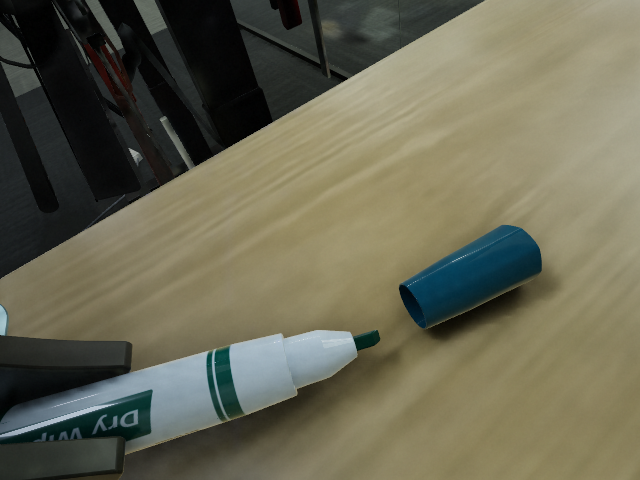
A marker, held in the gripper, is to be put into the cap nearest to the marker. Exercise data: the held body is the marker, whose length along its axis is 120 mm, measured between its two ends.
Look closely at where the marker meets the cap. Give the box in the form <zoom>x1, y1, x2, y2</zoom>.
<zoom>270, 230, 500, 460</zoom>
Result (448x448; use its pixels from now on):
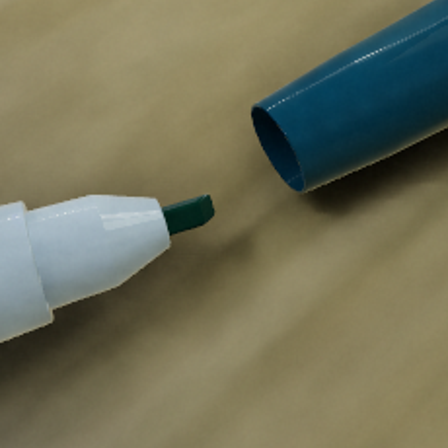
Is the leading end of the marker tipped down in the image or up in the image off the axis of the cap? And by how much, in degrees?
10° down
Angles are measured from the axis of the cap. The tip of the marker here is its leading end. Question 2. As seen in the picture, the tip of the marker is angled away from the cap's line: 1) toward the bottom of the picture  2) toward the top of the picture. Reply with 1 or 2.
1
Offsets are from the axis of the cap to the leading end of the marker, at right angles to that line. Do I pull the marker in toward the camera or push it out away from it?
Push it out away from the camera, 2.1 mm.
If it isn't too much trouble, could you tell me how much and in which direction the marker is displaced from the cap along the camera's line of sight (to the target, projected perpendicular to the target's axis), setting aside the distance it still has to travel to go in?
2.1 mm toward the camera
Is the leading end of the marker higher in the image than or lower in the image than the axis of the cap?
lower
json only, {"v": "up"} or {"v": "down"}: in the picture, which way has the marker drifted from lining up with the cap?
{"v": "down"}
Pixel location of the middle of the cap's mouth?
(276, 148)
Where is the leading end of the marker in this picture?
(215, 205)
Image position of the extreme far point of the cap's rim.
(266, 154)
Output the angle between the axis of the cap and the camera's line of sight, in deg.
75
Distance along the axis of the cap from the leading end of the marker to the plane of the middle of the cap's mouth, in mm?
11.9 mm
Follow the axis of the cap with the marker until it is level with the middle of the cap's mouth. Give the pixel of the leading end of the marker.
(291, 165)
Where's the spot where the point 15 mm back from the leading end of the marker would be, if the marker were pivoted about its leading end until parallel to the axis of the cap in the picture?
(115, 257)
